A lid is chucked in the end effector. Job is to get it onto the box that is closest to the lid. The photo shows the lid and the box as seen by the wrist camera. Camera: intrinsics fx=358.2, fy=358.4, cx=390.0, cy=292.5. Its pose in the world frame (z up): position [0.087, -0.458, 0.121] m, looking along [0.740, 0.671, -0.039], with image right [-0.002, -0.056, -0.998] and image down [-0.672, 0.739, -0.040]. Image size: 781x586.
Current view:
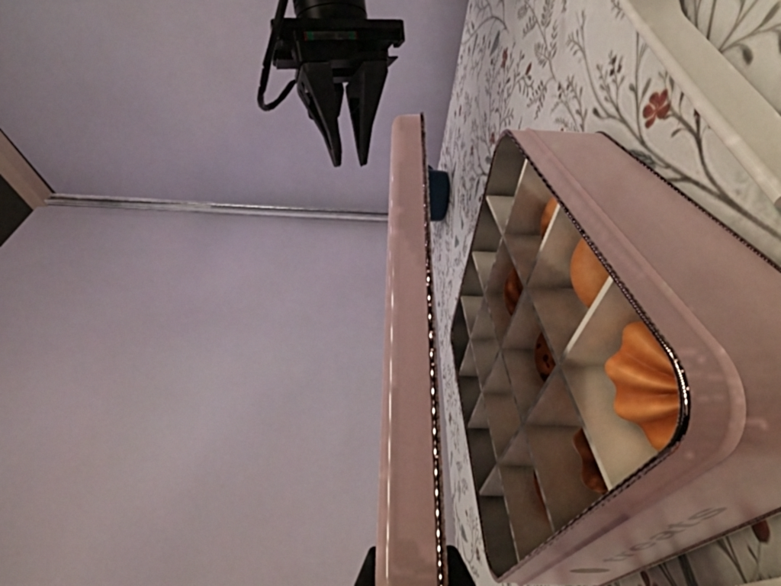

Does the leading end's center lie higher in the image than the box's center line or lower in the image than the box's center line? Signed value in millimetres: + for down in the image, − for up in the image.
14.5

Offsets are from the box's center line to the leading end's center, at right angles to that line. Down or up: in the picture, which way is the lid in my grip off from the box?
down

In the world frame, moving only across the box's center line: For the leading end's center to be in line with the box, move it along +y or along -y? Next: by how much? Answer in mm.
-y, 1.1 mm

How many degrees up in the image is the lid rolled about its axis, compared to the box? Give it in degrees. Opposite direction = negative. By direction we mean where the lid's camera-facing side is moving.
-15

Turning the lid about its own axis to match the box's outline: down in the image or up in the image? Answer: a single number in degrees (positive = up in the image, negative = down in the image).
15

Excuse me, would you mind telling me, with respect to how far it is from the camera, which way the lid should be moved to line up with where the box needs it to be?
Farther from the camera

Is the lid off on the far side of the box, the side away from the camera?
No

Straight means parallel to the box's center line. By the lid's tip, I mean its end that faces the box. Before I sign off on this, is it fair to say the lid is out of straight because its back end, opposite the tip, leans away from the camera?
Yes

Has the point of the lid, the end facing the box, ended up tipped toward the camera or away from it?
Toward the camera

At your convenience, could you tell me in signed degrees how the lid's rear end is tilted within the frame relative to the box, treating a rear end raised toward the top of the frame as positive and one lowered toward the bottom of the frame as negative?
-2°

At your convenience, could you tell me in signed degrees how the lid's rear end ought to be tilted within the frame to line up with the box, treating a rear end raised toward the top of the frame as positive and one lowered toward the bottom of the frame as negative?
+2°

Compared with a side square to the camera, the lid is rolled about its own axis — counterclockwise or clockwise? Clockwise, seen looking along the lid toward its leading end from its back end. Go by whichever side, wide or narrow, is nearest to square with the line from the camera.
Counterclockwise

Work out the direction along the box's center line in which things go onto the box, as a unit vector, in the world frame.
[0.00, 0.00, -1.00]

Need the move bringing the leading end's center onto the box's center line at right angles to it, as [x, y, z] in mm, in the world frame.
[17.4, -1.1, 0.0]

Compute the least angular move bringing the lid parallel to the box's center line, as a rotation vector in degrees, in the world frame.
[6, -2, 0]

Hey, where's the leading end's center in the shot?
[424, 372]

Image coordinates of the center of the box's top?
[496, 347]

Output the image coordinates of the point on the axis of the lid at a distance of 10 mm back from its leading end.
[405, 372]

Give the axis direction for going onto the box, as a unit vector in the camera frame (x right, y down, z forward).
[1.00, 0.04, 0.04]

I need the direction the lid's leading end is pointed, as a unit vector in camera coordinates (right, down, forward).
[1.00, -0.01, -0.06]

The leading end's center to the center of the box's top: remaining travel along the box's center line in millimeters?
41.3 mm

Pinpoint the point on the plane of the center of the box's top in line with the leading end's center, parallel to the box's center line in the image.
[503, 375]

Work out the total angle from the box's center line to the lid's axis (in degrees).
6°
